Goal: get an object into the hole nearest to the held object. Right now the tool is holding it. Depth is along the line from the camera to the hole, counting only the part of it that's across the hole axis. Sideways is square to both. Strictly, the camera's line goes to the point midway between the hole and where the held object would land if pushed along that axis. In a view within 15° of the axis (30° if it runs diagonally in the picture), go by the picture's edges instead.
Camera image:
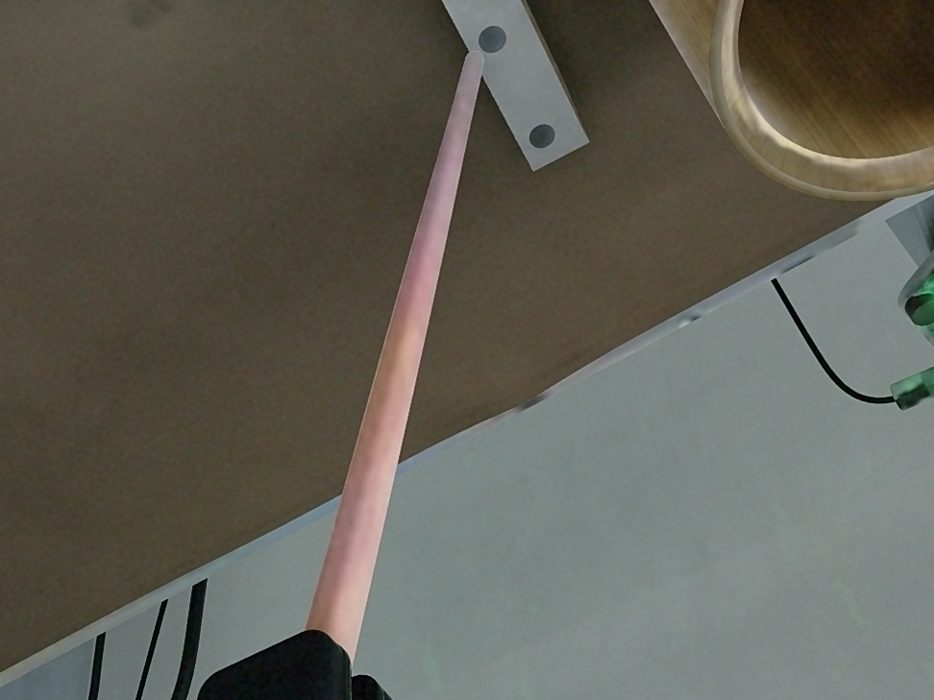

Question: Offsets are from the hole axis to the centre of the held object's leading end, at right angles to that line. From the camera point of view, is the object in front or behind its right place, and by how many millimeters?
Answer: In front, 7 mm
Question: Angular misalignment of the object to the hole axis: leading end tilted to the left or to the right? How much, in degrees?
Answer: Right, 14°
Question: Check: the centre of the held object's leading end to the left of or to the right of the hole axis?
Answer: Left
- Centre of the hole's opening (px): (492, 39)
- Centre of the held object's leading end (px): (475, 56)
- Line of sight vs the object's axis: 27°
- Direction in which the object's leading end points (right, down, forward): [0.18, -0.71, 0.68]
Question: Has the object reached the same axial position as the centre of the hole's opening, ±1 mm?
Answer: No
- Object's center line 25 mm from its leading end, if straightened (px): (490, 103)
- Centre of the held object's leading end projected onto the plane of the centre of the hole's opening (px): (465, 23)
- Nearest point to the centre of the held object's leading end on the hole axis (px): (503, 73)
